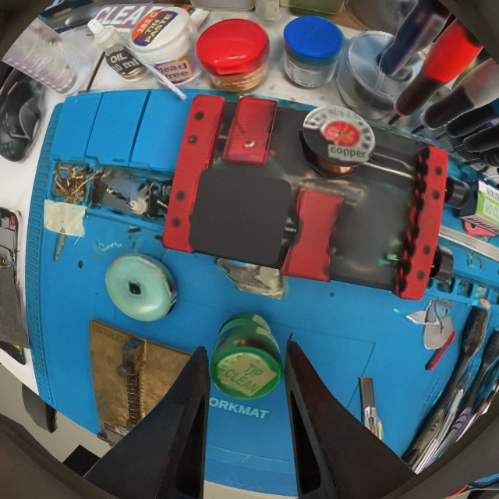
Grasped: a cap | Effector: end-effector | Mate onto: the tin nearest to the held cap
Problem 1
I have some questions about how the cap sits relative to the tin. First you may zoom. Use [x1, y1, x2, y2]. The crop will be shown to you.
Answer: [200, 290, 330, 420]
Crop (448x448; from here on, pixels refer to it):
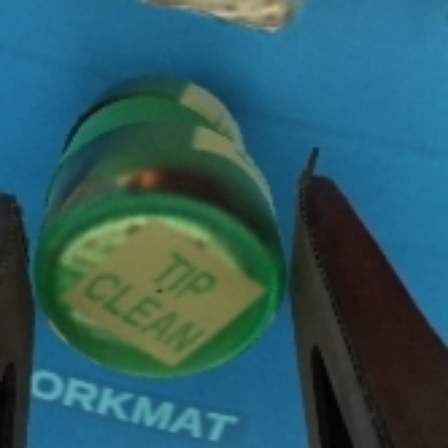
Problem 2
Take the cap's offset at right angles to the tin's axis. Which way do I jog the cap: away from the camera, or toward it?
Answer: away
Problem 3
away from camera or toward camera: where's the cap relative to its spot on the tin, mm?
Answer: toward camera, 3.1 mm
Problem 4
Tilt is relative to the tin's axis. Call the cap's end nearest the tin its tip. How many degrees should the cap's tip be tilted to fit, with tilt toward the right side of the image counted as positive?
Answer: 7°
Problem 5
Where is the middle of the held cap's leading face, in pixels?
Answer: (160, 221)
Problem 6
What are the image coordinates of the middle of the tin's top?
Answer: (137, 217)
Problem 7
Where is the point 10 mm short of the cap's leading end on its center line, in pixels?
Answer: (159, 260)
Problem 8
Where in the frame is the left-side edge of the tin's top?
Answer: (46, 190)
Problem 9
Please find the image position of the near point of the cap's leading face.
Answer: (189, 123)
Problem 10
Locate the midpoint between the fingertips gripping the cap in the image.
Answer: (160, 217)
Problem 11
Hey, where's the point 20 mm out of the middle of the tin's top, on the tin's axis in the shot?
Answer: (112, 293)
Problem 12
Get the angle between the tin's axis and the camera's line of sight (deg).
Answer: 29
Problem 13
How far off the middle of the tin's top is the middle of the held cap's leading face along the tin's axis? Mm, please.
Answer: 4.9 mm
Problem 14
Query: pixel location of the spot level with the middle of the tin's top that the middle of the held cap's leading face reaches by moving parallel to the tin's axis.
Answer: (164, 205)
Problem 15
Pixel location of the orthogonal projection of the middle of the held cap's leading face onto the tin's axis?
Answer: (132, 234)
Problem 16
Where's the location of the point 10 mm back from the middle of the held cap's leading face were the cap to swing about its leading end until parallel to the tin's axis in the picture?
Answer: (150, 259)
